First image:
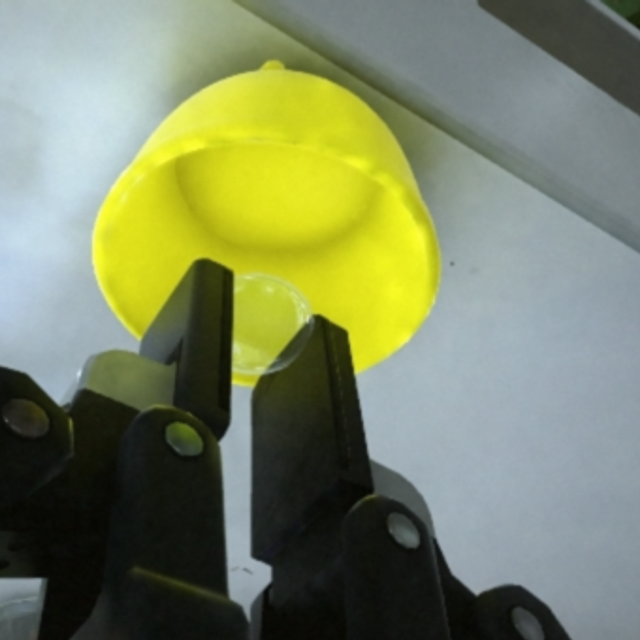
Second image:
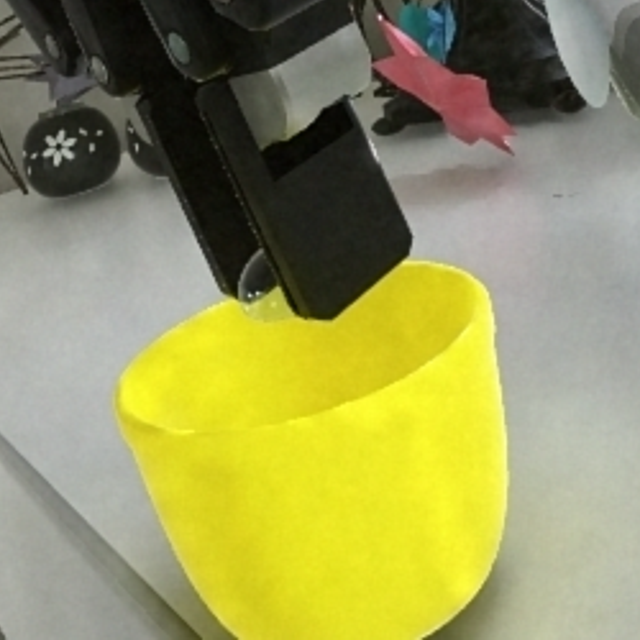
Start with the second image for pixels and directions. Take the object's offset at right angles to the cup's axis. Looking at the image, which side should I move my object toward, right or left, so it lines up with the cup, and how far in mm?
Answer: Left, 2.2 mm

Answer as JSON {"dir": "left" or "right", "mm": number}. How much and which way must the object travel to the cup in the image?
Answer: {"dir": "left", "mm": 2.2}

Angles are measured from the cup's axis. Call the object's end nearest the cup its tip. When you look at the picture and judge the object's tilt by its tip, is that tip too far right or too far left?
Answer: The tip is too far right.

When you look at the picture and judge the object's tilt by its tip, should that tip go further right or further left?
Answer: The tip should go further left.

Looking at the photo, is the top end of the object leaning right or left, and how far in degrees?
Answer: Left, 10°

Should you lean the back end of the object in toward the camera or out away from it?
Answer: away

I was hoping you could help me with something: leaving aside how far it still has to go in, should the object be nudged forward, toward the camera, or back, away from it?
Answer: forward

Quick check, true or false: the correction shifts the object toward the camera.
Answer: True
